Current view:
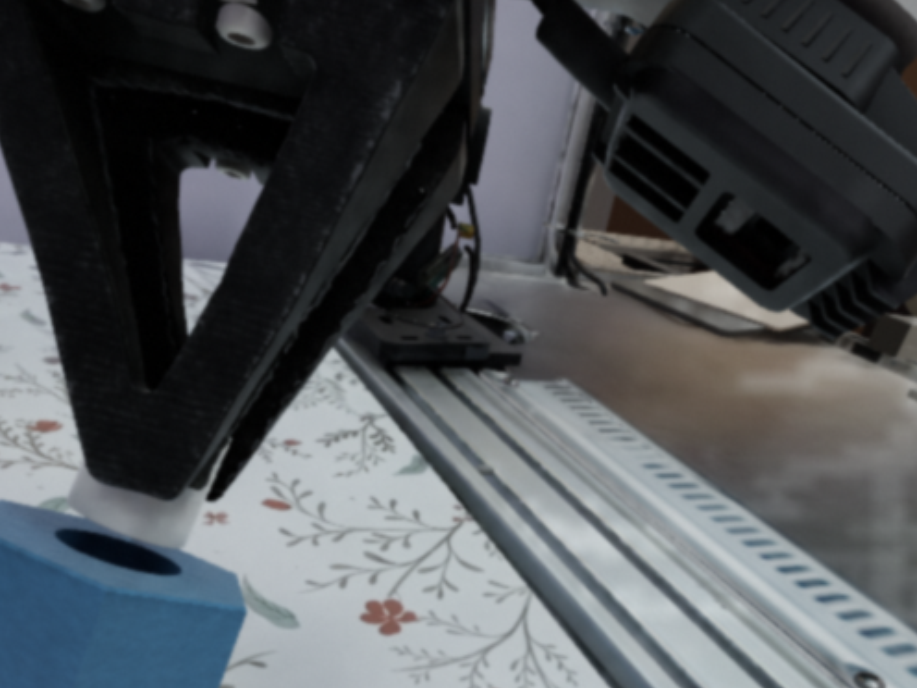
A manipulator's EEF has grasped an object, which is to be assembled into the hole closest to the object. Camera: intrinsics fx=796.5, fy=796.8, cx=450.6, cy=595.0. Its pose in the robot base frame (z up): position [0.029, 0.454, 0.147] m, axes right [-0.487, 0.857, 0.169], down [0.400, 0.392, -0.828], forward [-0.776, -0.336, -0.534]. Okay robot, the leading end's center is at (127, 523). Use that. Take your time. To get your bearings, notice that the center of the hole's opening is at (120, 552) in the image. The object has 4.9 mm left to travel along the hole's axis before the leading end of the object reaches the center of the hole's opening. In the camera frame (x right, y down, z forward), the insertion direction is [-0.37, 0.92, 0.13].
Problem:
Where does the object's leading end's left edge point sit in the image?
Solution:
(66, 499)
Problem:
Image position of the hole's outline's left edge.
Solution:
(55, 531)
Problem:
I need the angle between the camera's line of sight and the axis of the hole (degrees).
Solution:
77.7 deg
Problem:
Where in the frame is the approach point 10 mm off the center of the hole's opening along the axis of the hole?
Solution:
(139, 496)
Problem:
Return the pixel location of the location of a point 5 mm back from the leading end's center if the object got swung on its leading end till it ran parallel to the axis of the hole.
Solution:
(137, 495)
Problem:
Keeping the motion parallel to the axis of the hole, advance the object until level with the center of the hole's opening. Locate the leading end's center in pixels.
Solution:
(118, 551)
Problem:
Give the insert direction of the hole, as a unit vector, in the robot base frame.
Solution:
[0.45, 0.00, -0.89]
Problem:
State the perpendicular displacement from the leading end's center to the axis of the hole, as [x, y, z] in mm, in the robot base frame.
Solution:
[-0.1, 0.4, -0.1]
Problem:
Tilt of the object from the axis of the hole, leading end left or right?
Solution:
Left
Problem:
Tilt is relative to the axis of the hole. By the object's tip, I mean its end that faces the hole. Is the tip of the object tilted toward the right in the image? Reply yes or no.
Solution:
no
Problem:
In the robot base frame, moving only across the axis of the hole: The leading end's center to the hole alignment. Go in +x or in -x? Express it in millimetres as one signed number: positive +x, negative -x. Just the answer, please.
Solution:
-0.1
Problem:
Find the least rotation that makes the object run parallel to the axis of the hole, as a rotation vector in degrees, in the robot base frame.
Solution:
[3, 2, 1]
